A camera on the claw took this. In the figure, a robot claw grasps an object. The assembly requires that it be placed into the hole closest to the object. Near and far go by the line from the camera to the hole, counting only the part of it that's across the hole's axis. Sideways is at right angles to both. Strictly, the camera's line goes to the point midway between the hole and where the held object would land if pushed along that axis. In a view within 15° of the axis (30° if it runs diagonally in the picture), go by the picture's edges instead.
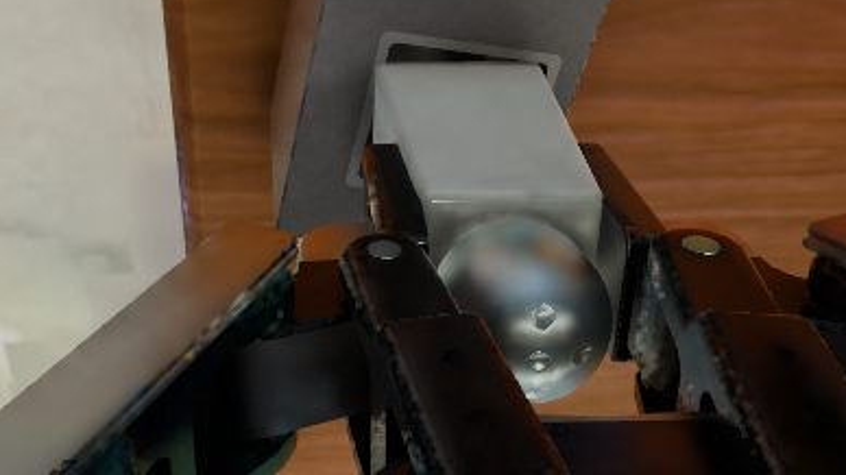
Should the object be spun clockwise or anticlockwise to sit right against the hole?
clockwise

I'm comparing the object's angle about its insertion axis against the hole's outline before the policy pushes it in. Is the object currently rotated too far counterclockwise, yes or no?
Yes.

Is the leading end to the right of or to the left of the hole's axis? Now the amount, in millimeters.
0.5 mm left

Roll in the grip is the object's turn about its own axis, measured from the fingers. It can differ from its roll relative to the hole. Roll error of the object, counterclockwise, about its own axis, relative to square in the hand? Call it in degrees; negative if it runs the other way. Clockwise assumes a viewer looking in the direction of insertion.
-0.9

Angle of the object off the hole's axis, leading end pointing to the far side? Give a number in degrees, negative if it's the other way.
10.0
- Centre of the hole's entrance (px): (450, 123)
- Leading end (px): (453, 136)
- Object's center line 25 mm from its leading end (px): (472, 187)
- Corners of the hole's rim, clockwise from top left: (390, 41), (550, 64), (504, 196), (356, 178)
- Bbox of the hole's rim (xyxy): [356, 41, 550, 196]
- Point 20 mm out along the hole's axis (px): (469, 174)
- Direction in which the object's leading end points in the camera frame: [0.01, -0.33, 0.94]
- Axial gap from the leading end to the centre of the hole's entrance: 5.2 mm
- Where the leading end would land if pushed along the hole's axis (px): (448, 124)
